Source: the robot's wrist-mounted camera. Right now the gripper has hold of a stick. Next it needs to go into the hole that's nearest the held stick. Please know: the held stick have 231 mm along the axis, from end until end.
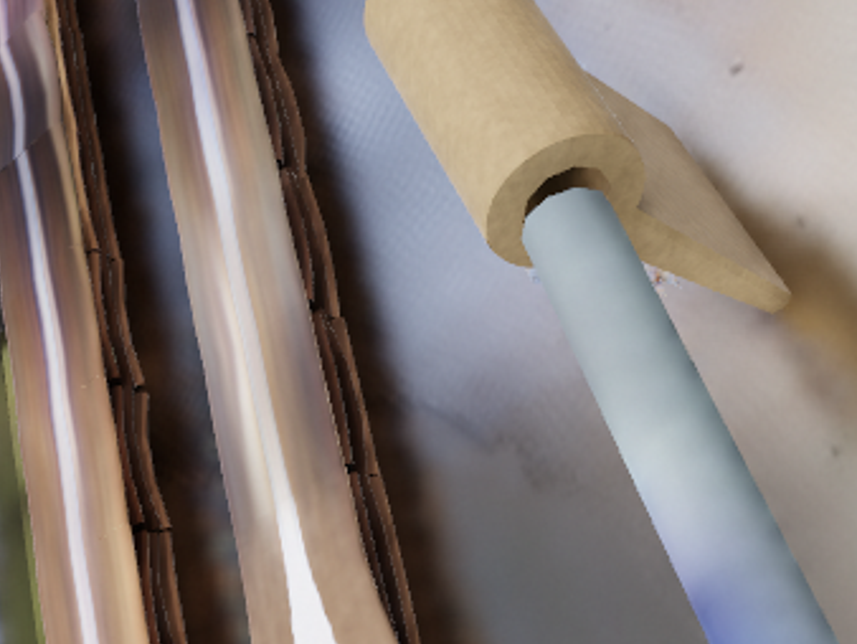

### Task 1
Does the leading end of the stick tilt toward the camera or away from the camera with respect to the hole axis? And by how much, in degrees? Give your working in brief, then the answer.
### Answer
If it were straight, the stick would be seen about 51° from end-on
It's seen about 52° from end-on
Its rear end leans 52 - 51 = 1° away from the camera, so its leading end points toward the camera
Answer: Toward, 1°

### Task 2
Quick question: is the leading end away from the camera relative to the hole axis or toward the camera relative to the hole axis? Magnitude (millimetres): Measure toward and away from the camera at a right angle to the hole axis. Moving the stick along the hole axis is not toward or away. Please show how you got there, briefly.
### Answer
Leading end at (567, 222), hole at (567, 203)
Gap along the axis ≈ 9.0 mm
Pushed straight in, it lands at (539, 178)
Its miss has a component of 36.1 px toward the camera
Scale that way ≈ 4.74 px/mm
Offset = 36.1 / 4.74 = 7.6 mm
Answer: Toward, 7.6 mm

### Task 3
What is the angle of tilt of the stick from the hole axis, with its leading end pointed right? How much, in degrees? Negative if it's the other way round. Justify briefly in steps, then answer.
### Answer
Leading end at (567, 222)
50 mm back along its center line: (719, 532)
If it were straight, that would be at (751, 512)
The difference has a component of 37.4 px left
At about 8.7 px/mm, that's 37.4 / 8.7 = 4.3 mm
Its rear end leans asin(4.3 / 50) = 5° that way, so its leading end points right
Answer: 5

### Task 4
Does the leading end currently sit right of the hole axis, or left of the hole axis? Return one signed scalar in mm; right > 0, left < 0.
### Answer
-1.4
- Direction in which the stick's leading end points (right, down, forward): [-0.39, -0.78, 0.49]
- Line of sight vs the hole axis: 51°
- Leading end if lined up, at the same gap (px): (595, 246)
